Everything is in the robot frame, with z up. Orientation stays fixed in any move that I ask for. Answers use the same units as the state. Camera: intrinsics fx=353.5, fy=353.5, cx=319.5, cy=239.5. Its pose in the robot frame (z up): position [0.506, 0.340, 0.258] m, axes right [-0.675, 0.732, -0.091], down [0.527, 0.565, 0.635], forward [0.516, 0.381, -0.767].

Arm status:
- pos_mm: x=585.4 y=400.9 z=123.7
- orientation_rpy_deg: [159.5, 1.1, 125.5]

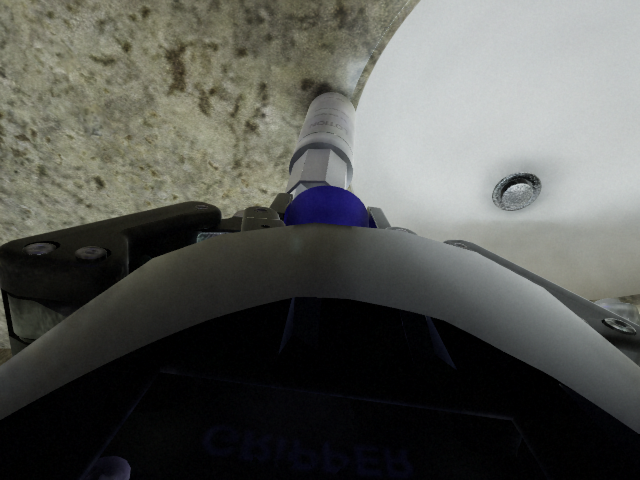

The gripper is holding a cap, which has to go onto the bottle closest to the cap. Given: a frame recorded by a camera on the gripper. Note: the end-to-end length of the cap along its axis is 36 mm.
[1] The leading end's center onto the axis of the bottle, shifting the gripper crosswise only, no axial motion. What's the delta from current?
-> x=7.2 y=-3.7 z=0.0
